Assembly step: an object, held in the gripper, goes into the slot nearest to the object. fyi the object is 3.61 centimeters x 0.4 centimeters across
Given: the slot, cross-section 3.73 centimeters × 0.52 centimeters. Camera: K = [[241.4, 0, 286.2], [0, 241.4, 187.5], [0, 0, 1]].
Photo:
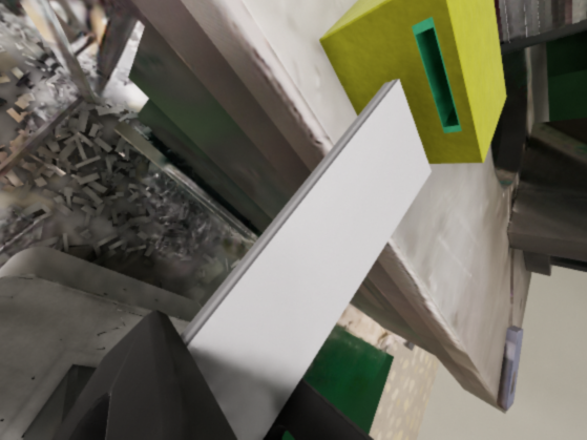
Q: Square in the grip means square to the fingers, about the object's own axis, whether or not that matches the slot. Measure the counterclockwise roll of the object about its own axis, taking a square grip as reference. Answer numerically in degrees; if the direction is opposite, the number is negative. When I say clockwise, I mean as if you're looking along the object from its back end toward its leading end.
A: -2
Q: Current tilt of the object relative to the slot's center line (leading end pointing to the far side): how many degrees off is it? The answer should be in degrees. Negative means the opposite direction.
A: -5
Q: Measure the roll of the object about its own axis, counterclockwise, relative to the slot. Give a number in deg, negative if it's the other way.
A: -2
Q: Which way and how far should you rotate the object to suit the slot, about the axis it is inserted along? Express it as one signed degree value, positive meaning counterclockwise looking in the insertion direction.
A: +2°
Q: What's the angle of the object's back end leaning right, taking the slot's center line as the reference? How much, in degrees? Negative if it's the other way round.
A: -5
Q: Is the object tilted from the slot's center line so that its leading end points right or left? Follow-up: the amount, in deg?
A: 5 degrees right
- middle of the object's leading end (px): (411, 131)
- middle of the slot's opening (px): (439, 83)
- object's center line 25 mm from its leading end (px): (368, 191)
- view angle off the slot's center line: 34 degrees
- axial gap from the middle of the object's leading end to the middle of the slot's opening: 25.5 mm
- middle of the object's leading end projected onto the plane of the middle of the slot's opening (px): (436, 83)
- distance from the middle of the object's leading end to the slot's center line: 0.7 mm
